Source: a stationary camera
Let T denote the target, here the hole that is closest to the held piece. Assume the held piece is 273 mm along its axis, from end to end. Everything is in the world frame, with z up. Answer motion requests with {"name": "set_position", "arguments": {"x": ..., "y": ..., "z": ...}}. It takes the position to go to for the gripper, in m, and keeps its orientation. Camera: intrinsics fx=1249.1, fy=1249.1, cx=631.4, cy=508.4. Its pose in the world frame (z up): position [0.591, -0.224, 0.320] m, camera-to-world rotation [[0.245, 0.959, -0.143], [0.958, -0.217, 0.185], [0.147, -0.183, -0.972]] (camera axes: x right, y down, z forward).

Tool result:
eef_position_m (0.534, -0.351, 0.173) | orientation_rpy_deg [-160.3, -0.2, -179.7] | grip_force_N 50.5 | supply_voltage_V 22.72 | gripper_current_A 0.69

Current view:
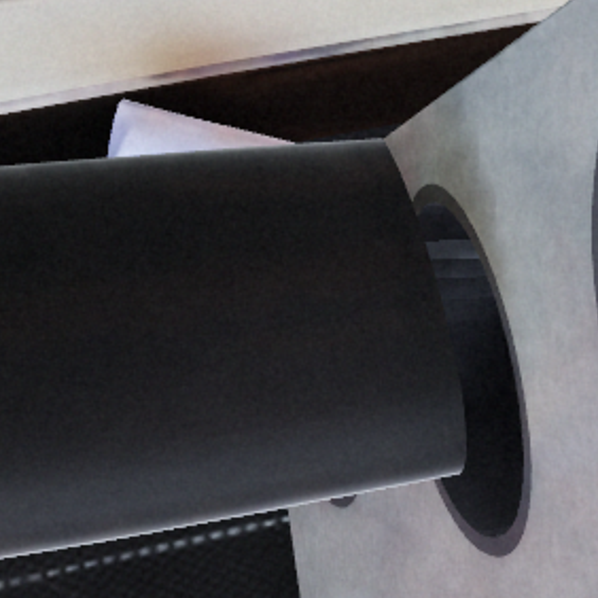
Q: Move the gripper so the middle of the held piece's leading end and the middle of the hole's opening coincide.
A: {"name": "set_position", "arguments": {"x": 0.541, "y": -0.348, "z": 0.167}}
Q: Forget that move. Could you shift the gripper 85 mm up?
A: {"name": "set_position", "arguments": {"x": 0.534, "y": -0.351, "z": 0.258}}
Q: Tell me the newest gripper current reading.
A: 0.69 A
